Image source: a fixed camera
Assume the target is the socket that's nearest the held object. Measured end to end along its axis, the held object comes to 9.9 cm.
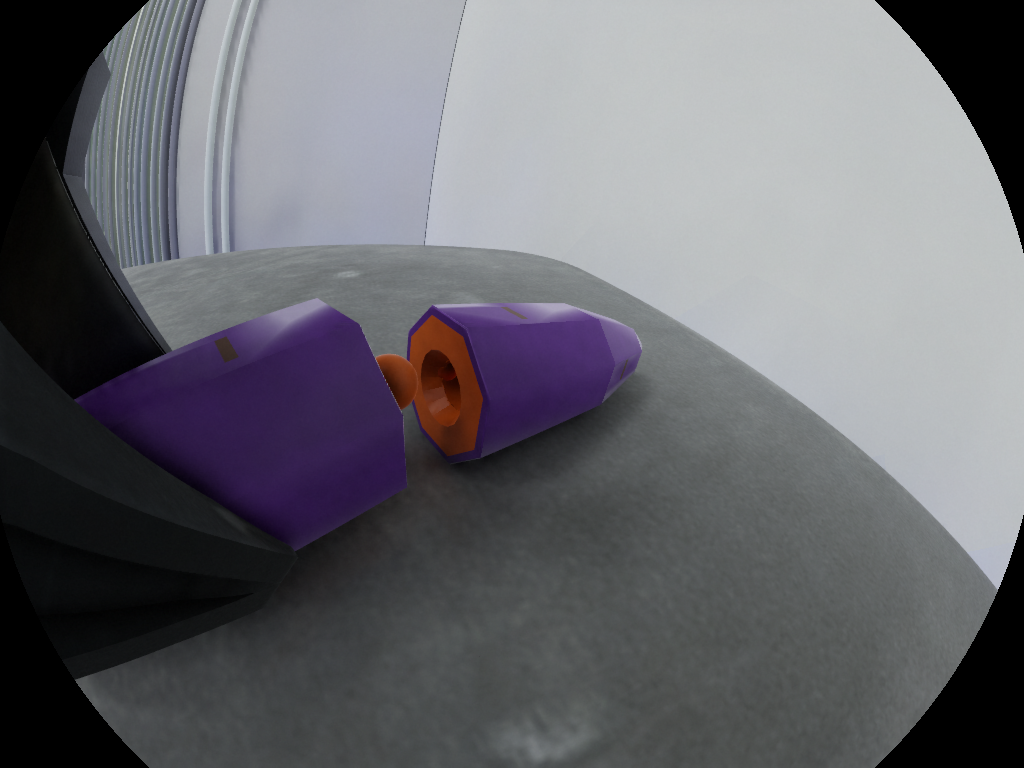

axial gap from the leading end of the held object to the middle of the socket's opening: 0.0086 m
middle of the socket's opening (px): (439, 388)
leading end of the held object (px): (411, 373)
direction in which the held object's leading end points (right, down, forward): [0.61, -0.34, 0.72]
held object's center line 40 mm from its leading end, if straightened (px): (204, 420)
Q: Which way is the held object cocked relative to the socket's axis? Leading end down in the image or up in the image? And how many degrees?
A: up, 10°
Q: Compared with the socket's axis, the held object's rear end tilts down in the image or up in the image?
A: down
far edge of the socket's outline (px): (423, 390)
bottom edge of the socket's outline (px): (448, 424)
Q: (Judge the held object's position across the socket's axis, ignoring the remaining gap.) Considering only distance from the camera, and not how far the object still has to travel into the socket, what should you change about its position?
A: Move it farther from the camera
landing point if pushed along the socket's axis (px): (448, 366)
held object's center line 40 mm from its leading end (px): (215, 462)
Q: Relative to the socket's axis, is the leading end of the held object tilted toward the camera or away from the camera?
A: away
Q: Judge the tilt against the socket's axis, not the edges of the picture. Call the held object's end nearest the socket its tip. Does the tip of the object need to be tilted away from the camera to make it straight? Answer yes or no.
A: no
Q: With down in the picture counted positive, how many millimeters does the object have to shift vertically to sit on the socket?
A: 4.2 mm
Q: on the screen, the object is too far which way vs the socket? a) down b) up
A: b
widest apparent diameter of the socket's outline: 75 px
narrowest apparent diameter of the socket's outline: 35 px
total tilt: 13°
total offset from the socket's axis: 0.0073 m
